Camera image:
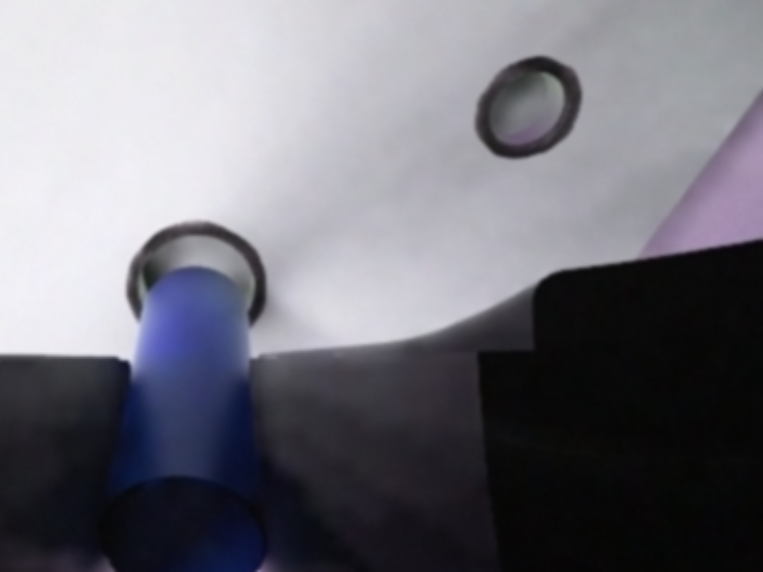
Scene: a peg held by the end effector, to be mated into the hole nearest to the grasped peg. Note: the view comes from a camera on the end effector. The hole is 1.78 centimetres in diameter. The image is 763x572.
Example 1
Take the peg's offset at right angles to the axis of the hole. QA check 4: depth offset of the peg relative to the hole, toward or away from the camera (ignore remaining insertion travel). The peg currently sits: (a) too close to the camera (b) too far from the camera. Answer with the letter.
b

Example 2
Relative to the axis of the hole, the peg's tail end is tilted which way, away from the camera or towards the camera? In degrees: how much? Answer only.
0.2° away

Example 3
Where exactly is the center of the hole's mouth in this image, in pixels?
[195, 290]

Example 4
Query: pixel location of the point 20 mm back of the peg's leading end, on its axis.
[190, 381]

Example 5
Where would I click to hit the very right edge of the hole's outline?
[254, 293]

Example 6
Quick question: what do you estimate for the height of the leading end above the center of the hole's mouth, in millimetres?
3.7

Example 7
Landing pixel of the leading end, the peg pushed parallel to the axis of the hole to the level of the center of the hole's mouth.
[195, 303]

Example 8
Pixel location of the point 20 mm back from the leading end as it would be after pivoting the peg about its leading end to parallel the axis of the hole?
[190, 380]
